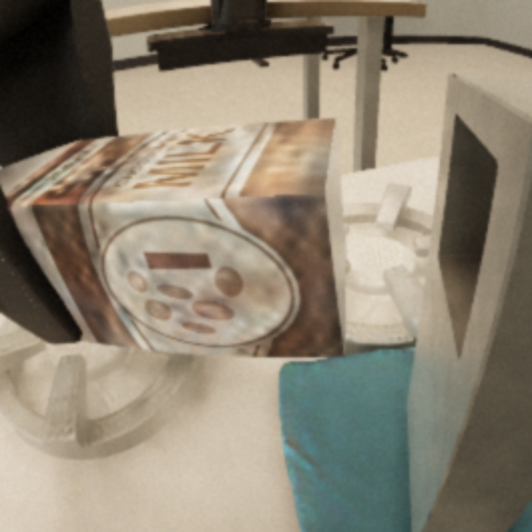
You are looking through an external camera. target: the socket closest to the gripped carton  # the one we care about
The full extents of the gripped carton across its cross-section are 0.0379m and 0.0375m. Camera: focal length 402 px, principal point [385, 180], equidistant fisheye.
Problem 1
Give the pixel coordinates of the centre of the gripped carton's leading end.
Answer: [339, 230]
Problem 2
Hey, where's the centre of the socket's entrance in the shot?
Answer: [459, 224]
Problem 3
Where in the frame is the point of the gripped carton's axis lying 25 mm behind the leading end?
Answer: [224, 234]
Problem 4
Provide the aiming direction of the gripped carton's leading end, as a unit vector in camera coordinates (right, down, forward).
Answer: [1.00, -0.05, 0.05]
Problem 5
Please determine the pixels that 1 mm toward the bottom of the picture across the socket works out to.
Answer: 5.0
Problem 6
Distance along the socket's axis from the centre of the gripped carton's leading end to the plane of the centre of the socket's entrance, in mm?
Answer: 24.2 mm
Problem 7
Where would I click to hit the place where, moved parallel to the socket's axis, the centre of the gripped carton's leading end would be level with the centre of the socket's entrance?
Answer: [454, 236]
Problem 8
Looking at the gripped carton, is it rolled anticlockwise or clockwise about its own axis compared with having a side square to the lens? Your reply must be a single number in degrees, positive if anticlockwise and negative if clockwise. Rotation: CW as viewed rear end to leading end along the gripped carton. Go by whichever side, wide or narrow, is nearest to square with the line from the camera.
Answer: -33
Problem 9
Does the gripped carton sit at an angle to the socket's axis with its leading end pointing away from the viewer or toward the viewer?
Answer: away
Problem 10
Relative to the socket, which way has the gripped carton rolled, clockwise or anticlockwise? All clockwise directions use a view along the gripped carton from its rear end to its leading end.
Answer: clockwise
